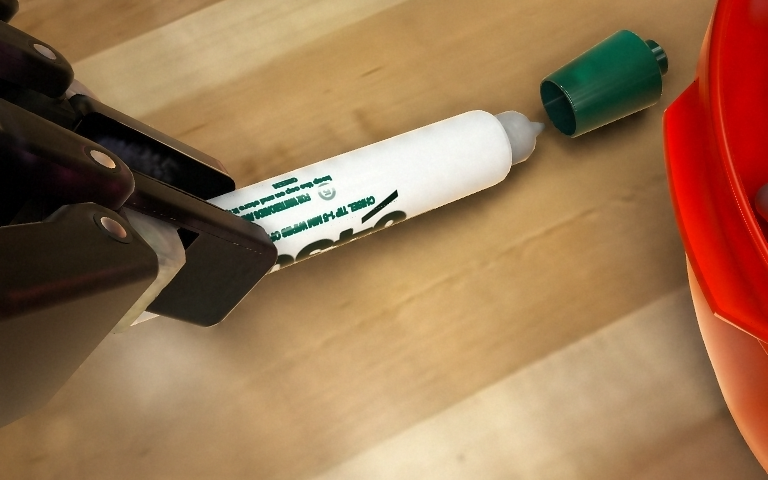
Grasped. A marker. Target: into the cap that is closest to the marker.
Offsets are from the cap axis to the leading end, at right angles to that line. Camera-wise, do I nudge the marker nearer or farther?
nearer
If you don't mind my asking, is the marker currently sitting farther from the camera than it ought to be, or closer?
farther
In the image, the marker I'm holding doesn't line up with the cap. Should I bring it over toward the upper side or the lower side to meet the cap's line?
upper
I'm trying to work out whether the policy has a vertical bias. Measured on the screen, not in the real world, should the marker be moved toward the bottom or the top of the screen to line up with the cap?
Top
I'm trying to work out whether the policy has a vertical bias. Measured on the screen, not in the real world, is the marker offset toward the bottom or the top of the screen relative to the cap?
Bottom
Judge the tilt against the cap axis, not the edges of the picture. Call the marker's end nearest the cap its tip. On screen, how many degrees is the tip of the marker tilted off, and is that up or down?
6.3°, down
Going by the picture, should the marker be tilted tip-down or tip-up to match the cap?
tip-up
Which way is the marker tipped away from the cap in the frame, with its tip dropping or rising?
dropping
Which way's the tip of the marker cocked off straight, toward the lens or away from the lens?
Away
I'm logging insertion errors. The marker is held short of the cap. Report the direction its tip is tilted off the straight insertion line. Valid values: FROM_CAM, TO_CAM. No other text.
FROM_CAM
